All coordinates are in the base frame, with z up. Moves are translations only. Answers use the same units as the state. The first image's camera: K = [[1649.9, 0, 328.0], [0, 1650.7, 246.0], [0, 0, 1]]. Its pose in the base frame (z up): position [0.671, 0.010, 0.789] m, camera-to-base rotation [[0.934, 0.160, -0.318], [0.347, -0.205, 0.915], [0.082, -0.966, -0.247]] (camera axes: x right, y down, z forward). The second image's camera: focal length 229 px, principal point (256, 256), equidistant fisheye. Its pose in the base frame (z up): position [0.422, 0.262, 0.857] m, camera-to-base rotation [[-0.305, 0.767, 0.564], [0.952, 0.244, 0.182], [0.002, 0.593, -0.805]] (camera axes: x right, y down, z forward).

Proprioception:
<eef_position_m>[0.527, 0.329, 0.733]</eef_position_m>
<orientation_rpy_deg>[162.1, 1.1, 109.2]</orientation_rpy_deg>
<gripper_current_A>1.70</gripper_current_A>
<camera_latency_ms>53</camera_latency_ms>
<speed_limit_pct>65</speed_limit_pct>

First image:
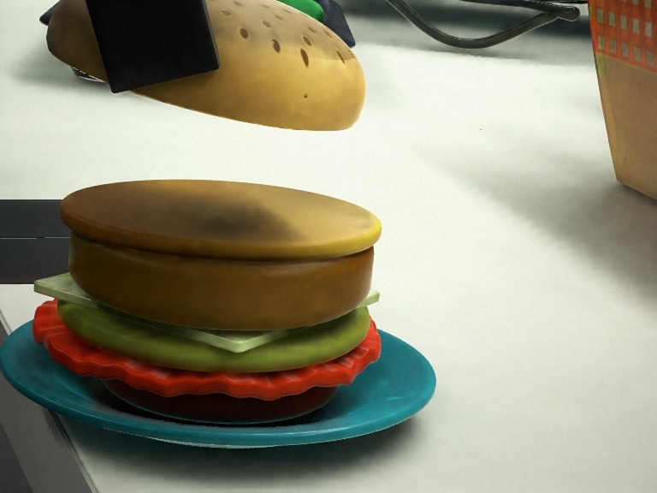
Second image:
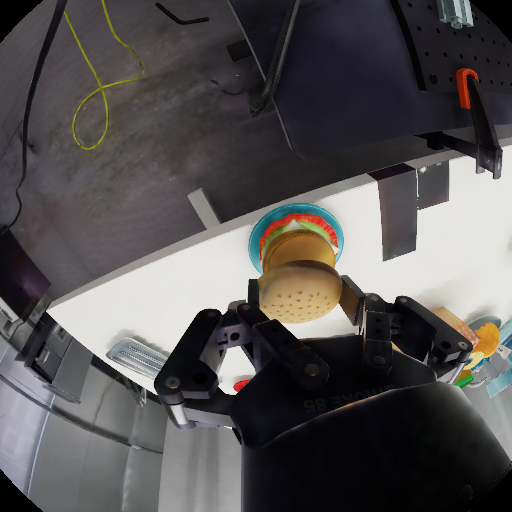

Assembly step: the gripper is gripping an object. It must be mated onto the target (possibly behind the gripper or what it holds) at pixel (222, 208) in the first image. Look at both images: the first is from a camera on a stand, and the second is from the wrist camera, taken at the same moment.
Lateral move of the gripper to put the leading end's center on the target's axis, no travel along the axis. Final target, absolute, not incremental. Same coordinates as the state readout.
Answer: [0.530, 0.338, 0.733]
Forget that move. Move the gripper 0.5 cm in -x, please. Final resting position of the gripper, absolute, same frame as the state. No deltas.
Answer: [0.522, 0.329, 0.733]
